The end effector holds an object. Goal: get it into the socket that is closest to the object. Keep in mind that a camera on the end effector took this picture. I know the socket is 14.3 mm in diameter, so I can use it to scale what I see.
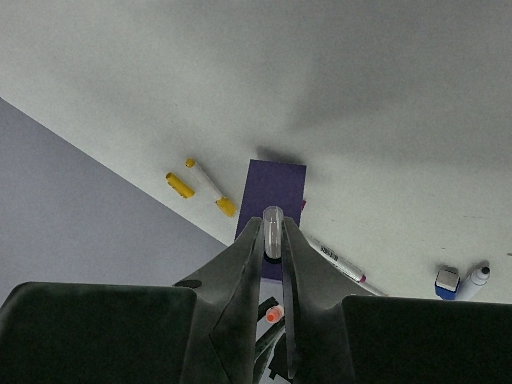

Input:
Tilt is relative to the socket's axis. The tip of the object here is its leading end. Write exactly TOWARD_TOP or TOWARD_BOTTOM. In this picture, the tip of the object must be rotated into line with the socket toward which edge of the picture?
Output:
TOWARD_TOP
